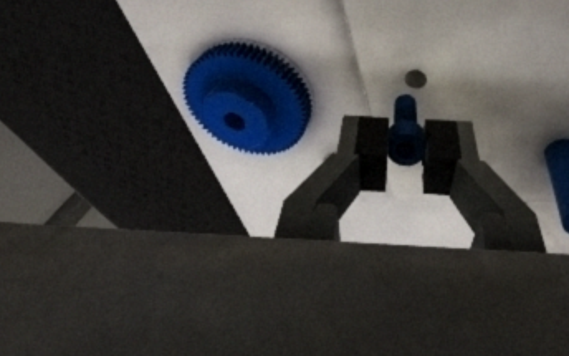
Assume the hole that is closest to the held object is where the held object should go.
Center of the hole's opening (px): x=415, y=79
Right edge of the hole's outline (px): x=426, y=81
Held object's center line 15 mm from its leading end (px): x=405, y=126
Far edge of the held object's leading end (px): x=403, y=112
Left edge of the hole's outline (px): x=404, y=77
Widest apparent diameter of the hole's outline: 22 px
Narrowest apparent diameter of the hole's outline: 18 px
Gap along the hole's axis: 16 mm
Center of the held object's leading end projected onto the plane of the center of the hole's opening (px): x=409, y=79
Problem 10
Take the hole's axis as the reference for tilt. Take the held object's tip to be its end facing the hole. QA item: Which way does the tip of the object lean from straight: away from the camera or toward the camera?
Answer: The tip leans 7° away from the camera.
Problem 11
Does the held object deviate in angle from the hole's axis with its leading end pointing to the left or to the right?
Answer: Left
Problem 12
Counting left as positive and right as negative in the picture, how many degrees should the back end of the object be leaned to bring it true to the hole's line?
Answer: 6°
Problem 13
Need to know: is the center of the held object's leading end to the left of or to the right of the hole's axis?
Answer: Left
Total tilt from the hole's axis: 9°
